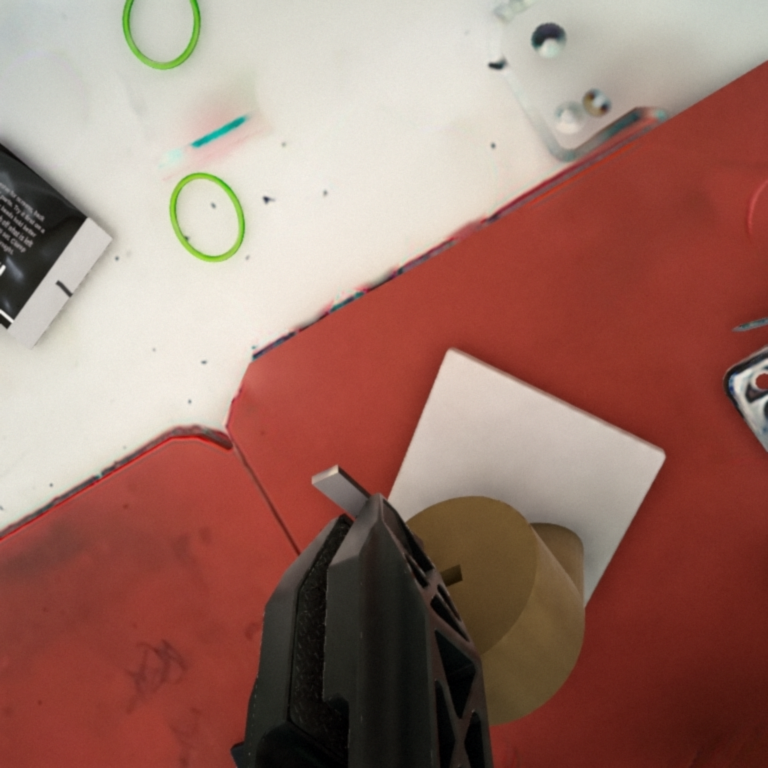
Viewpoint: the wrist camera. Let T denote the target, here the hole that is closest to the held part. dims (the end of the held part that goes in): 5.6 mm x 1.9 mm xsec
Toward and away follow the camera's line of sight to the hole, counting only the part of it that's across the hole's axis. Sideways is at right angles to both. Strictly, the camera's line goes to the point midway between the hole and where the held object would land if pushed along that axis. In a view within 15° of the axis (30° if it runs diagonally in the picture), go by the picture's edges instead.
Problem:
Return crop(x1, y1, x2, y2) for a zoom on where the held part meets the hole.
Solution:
crop(320, 450, 490, 620)
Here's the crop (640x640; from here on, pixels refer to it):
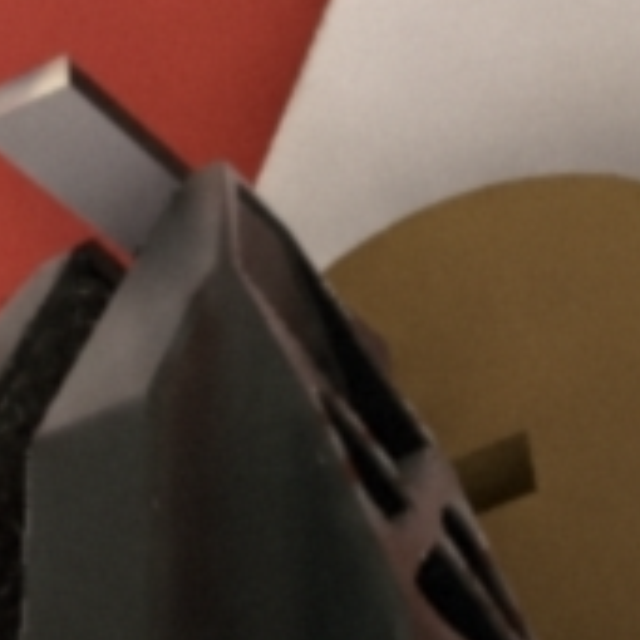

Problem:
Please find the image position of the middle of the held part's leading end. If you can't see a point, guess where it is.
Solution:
(355, 373)

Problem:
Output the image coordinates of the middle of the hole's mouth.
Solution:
(470, 485)

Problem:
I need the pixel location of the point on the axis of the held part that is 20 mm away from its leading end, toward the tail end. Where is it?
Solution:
(150, 196)

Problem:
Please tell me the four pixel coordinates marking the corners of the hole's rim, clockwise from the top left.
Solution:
(405, 479), (526, 429), (537, 491), (414, 541)

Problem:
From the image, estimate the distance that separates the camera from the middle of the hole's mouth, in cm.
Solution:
20.0 cm

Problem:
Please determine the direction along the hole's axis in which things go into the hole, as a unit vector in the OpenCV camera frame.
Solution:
[0.50, 0.63, 0.59]

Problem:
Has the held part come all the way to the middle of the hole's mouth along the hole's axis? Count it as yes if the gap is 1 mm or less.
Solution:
no

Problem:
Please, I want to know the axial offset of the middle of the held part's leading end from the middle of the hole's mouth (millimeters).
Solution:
14

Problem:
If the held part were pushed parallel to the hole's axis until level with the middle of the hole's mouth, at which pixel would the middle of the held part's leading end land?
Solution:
(468, 493)

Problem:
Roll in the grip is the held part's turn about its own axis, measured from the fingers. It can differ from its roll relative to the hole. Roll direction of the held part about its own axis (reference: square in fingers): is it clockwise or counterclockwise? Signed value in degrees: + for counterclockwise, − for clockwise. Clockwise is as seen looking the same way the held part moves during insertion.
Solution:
-2

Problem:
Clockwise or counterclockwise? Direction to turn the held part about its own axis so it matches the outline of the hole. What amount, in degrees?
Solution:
1 degree counterclockwise

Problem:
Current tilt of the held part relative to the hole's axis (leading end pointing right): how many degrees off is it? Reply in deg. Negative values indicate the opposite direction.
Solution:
5

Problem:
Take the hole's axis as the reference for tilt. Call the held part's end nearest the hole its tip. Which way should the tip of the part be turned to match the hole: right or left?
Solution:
Left
